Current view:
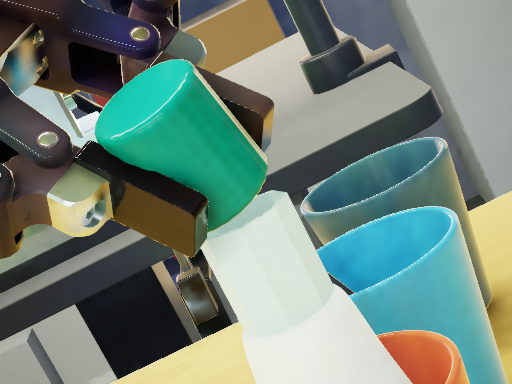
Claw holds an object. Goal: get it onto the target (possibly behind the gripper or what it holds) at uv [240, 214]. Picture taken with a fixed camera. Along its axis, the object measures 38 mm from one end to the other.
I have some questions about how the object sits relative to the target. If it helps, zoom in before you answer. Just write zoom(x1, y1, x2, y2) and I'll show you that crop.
zoom(100, 50, 340, 290)
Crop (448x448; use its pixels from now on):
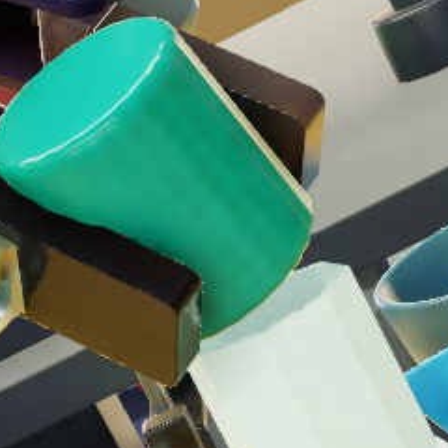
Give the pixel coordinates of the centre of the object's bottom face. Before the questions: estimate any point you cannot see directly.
[223, 270]
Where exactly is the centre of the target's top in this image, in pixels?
[262, 306]
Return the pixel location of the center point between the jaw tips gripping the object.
[255, 242]
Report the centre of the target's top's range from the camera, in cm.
32.2 cm
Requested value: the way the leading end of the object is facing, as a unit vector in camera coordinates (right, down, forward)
[0.54, 0.69, 0.48]
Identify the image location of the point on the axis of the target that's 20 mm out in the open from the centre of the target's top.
[203, 192]
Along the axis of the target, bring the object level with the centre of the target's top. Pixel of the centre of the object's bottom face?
[244, 312]
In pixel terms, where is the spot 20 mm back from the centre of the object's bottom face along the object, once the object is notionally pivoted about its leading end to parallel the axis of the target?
[164, 155]
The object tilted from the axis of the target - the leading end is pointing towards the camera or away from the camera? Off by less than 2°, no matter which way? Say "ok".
Away
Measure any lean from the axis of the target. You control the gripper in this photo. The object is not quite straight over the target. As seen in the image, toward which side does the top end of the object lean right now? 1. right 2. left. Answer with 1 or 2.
2
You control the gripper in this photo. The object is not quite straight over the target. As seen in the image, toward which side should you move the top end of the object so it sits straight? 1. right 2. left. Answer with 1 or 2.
1
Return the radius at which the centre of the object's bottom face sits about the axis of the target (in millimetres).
3
